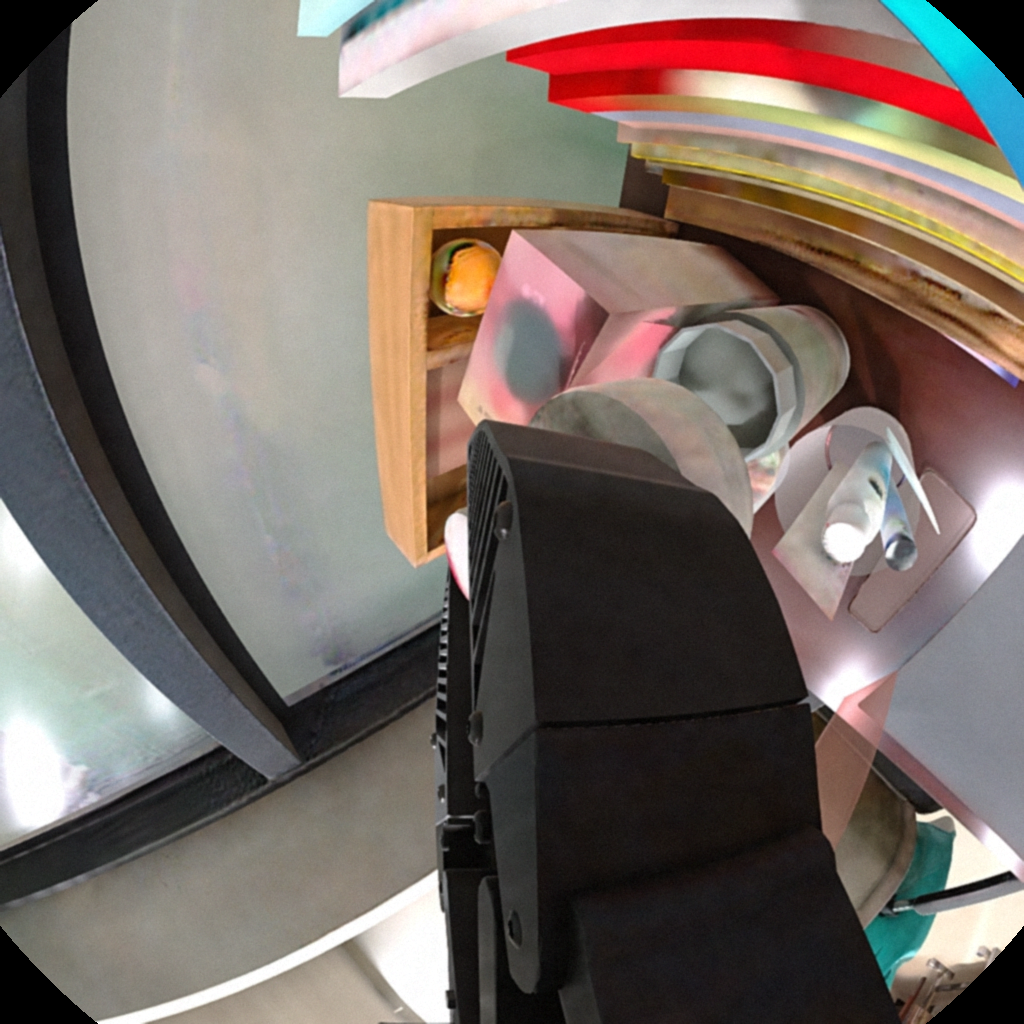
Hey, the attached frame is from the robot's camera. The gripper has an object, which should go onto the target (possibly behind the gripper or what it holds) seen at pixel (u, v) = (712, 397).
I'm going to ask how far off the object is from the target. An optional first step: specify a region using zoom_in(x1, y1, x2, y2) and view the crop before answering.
zoom_in(340, 110, 970, 740)
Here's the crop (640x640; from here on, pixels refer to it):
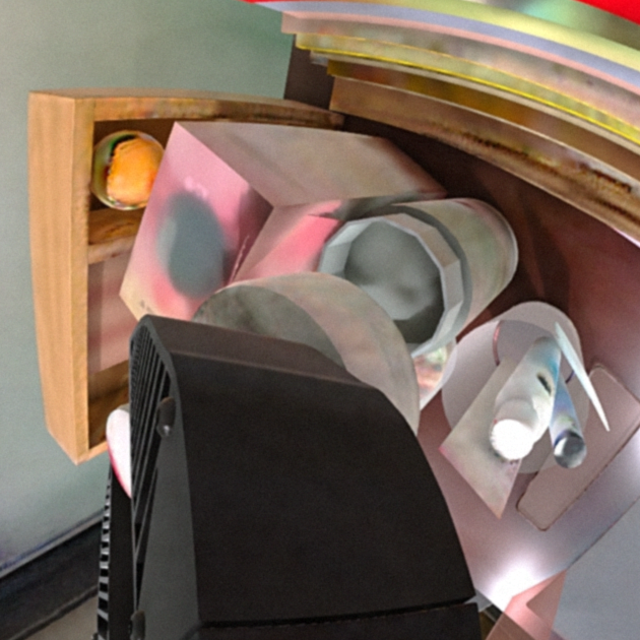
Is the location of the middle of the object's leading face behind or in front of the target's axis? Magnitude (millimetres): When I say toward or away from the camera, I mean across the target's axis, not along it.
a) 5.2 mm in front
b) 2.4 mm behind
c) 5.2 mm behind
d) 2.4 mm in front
d
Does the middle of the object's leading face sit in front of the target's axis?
yes
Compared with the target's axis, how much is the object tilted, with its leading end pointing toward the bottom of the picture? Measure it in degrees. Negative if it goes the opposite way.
8
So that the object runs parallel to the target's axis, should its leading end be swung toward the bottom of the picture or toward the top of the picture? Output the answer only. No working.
up
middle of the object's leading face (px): [314, 390]
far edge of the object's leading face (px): [246, 422]
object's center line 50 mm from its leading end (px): [153, 451]
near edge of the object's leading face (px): [407, 345]
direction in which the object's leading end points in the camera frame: [0.81, -0.26, 0.53]
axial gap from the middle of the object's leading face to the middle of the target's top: 60.6 mm
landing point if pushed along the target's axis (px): [405, 329]
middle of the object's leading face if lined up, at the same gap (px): [278, 340]
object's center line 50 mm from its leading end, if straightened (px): [167, 484]
